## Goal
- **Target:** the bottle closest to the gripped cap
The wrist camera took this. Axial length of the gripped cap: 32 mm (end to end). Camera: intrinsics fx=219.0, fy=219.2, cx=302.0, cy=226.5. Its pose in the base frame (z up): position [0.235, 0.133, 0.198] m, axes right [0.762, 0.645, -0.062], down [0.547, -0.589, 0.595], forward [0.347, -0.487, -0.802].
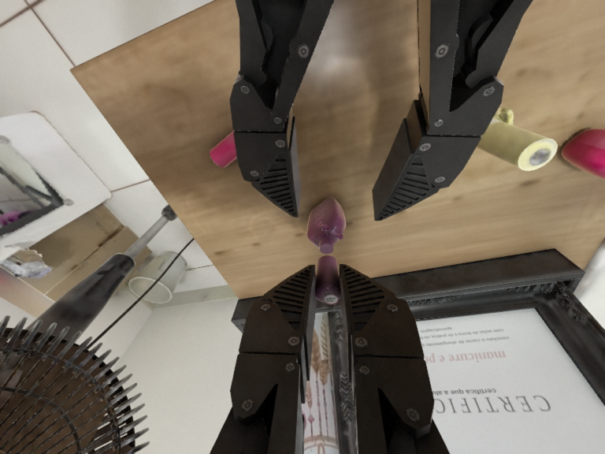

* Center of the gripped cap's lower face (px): (327, 262)
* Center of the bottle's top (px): (326, 249)
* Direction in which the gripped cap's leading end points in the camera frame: [0.08, -0.53, 0.84]
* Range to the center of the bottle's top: 18.1 cm
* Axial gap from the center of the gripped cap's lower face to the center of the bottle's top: 15.1 mm
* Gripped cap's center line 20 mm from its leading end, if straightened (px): (328, 283)
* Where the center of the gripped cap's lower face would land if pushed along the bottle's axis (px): (326, 249)
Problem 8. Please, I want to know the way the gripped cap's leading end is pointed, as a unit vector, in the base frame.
[0.06, -0.04, -1.00]
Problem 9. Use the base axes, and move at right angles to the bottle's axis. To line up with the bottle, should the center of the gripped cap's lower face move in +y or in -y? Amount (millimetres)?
0.0 mm
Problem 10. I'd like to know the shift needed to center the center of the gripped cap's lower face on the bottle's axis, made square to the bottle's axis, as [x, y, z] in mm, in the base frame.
[-0.2, 0.0, 0.0]
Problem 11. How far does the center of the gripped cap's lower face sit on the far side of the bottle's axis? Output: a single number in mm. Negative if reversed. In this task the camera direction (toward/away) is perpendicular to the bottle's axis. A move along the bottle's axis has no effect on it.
+0.2
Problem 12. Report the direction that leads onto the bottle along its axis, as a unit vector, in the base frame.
[0.00, 0.00, -1.00]
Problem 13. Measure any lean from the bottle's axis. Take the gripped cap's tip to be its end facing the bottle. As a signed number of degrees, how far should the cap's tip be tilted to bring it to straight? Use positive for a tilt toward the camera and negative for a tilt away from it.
+4°
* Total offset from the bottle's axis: 0.2 mm
